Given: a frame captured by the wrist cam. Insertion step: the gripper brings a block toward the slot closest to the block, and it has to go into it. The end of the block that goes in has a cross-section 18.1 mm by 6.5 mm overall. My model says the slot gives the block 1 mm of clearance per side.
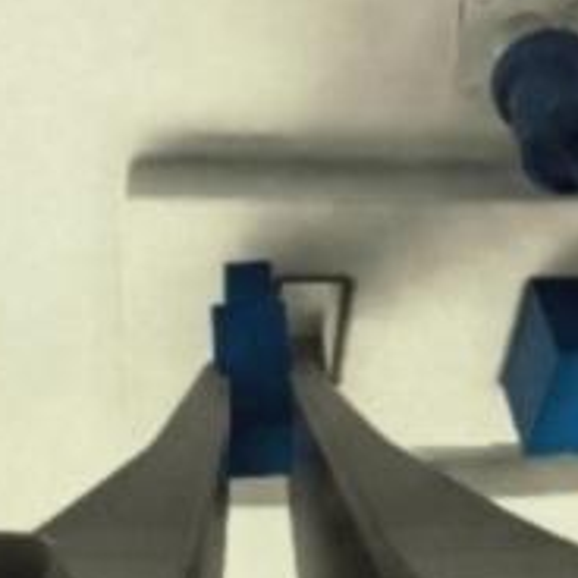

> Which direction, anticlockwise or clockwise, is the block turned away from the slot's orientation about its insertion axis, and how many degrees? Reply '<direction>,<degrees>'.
anticlockwise,7.9
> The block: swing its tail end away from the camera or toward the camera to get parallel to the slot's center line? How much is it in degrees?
0.6° away
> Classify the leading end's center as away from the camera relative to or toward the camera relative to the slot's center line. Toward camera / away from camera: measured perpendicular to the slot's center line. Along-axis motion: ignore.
Toward
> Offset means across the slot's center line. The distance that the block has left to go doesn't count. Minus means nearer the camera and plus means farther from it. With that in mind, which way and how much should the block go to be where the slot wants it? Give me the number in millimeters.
+6.5 mm
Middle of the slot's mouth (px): (307, 336)
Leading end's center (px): (253, 310)
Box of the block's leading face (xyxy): [223, 258, 281, 357]
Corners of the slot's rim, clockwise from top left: (281, 283), (344, 283), (330, 384), (272, 384)
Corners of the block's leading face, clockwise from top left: (223, 262), (271, 258), (281, 353), (236, 357)
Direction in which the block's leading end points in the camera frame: [0.01, -0.54, 0.84]
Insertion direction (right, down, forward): [-0.01, -0.55, 0.83]
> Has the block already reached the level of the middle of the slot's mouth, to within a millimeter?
Yes
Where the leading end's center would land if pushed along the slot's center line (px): (253, 308)
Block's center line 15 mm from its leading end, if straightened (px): (257, 388)
